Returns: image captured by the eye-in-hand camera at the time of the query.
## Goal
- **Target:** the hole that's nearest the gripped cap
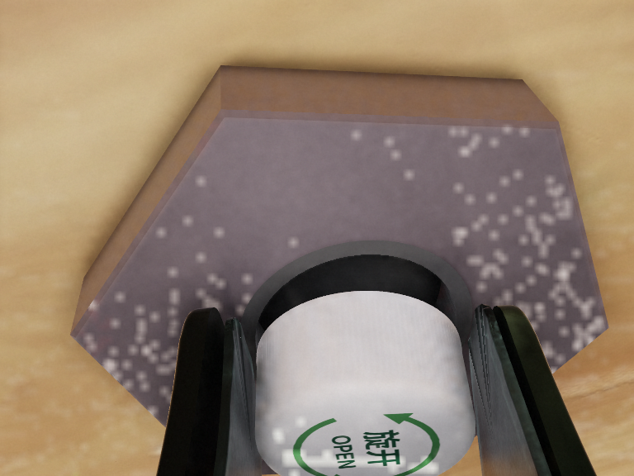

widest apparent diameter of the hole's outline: 202 px
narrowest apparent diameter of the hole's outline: 141 px
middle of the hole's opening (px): (356, 333)
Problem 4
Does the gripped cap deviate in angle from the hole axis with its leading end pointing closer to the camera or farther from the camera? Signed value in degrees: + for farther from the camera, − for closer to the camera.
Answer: -7
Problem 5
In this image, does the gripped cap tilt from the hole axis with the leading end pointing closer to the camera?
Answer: yes
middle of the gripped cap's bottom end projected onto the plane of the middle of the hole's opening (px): (353, 333)
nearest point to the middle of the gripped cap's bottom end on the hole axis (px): (362, 356)
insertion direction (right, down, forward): [-0.12, -0.60, 0.79]
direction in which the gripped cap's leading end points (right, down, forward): [-0.03, -0.71, 0.70]
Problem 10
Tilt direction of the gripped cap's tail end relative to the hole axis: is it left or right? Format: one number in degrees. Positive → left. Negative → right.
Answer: 7
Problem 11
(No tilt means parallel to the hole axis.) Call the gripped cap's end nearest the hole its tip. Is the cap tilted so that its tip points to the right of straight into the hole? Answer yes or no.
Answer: yes
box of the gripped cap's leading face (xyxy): [256, 289, 460, 409]
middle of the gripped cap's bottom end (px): (358, 355)
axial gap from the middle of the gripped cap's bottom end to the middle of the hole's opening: 4.7 mm
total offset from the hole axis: 0.6 mm
